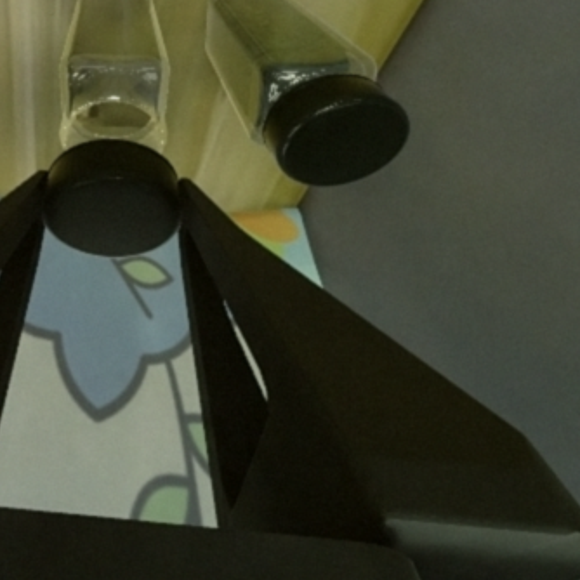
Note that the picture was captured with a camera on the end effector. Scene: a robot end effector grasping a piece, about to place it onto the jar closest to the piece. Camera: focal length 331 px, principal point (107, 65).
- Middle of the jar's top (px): (113, 139)
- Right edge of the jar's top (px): (168, 140)
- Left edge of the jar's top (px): (58, 138)
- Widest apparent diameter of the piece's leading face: 131 px
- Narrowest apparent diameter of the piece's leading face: 85 px
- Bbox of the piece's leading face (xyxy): [47, 137, 178, 223]
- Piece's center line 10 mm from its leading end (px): (111, 212)
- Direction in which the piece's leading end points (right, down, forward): [0.04, -0.54, 0.84]
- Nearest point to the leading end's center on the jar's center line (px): (112, 164)
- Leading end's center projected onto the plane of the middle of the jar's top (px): (112, 159)
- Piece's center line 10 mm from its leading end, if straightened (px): (112, 211)
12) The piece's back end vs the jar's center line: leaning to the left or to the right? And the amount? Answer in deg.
1° left
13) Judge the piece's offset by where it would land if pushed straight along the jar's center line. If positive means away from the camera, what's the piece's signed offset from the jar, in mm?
+10 mm
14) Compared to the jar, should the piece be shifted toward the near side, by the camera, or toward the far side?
Toward the near side, 10 mm.
